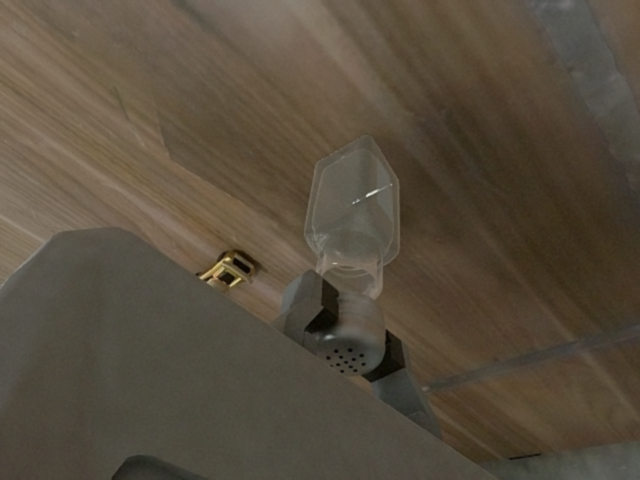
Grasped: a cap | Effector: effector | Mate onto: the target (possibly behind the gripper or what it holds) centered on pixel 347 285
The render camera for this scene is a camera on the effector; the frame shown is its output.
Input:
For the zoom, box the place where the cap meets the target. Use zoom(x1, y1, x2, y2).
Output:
zoom(240, 220, 400, 380)
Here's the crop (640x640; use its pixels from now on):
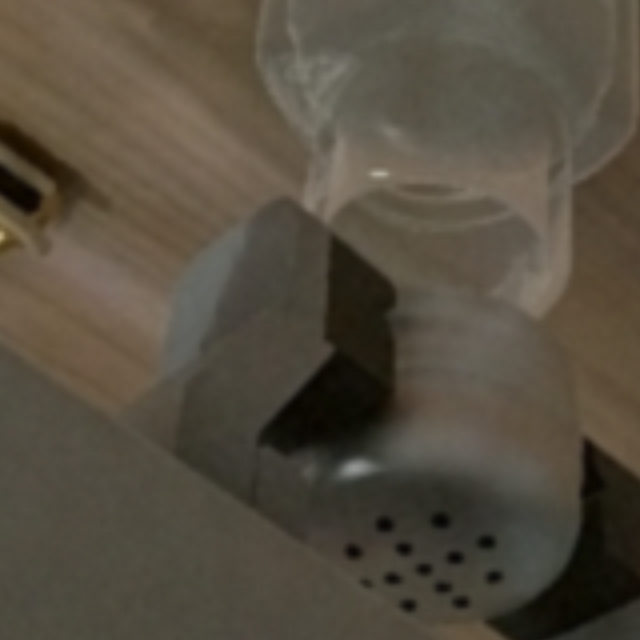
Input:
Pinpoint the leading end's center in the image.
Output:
x=426, y=392
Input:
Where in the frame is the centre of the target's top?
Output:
x=431, y=262
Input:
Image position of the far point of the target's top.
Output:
x=425, y=348
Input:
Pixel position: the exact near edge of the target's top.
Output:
x=439, y=164
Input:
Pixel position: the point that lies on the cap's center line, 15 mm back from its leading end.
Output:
x=424, y=505
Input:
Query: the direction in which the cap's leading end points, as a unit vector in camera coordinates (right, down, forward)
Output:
[0.07, -0.60, 0.80]
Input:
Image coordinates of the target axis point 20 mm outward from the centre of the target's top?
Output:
x=419, y=416
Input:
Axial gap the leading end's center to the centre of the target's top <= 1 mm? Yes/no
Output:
no
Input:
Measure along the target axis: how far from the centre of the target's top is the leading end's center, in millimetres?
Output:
9.1 mm
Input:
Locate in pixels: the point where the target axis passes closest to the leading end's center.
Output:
x=426, y=328
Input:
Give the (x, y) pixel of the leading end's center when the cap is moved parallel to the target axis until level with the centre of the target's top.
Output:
x=431, y=326
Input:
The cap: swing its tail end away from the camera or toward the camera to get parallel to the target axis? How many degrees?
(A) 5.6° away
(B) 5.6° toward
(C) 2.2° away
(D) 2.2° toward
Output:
A
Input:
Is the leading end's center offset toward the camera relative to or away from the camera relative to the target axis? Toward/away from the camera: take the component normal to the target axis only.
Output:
away
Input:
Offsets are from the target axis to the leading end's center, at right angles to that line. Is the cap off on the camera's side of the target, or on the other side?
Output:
the other side
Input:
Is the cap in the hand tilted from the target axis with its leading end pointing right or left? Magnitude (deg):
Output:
2.9° left
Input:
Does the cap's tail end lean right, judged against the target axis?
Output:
yes
